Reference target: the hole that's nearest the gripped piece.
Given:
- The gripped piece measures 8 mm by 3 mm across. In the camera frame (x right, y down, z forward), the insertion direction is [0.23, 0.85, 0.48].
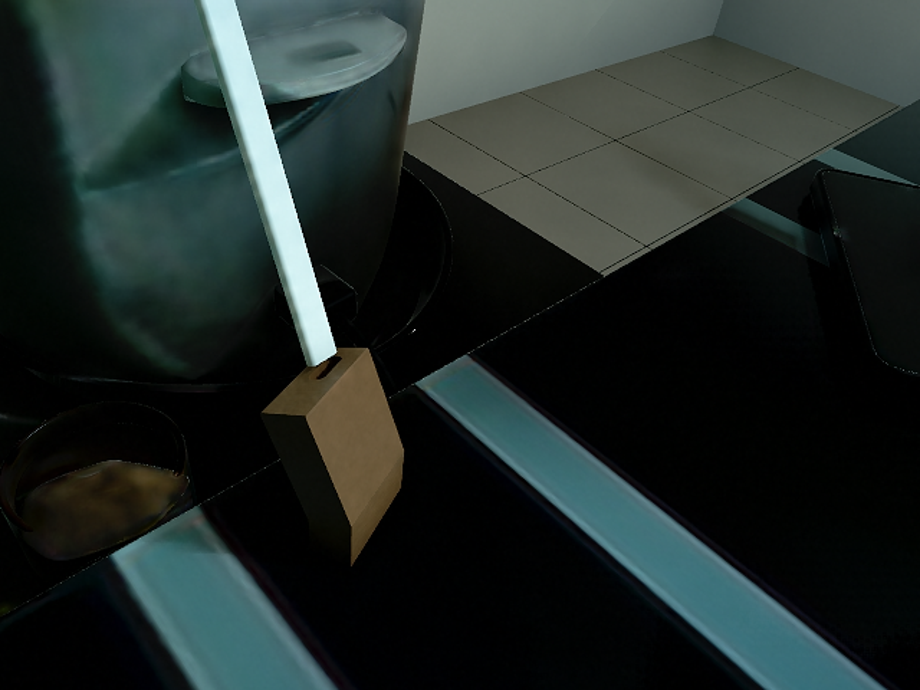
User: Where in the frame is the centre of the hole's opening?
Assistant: x=325, y=367
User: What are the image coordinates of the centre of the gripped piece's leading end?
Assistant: x=322, y=358
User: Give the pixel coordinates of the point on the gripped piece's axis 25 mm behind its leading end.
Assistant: x=290, y=252
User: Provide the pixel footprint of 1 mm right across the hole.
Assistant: 4.5
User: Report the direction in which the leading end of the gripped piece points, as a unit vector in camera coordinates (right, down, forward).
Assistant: [0.20, 0.90, 0.38]
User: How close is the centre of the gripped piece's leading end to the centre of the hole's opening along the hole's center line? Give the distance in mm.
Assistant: 2.7 mm
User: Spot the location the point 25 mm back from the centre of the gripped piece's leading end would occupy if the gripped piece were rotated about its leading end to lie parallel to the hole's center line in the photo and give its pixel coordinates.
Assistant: x=283, y=257
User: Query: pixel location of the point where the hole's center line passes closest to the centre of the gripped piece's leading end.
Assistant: x=321, y=357
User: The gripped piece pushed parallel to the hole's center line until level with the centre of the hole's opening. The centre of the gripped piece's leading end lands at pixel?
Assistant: x=325, y=368
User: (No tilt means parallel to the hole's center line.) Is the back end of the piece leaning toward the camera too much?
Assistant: No
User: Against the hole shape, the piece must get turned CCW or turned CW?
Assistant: CCW
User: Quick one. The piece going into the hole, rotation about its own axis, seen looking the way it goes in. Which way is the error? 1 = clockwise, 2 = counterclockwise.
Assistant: 1
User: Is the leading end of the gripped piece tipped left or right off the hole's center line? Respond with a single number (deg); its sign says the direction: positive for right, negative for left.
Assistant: -4
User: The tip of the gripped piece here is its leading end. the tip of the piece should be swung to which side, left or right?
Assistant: right
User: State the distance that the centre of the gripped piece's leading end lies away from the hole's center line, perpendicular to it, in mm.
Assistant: 0.5
